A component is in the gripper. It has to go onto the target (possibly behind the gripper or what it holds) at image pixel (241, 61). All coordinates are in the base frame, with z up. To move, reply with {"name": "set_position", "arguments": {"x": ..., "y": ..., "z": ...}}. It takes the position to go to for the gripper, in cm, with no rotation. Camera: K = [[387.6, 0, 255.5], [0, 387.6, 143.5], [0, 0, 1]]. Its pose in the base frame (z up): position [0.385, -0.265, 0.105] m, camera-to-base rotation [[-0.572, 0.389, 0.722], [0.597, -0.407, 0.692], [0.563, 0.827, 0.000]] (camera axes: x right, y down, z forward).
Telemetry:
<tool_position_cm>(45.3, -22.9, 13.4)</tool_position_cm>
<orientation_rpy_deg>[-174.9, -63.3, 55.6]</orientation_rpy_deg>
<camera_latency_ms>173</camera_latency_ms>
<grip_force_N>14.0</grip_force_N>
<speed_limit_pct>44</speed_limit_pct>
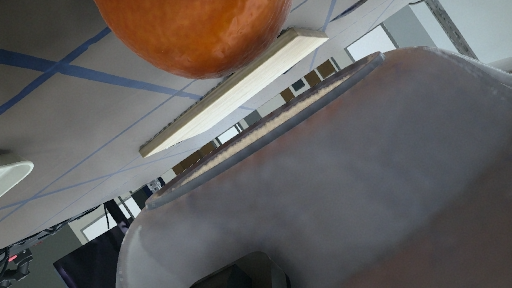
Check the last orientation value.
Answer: [-174.9, -63.3, 55.6]

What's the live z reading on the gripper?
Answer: 13.4
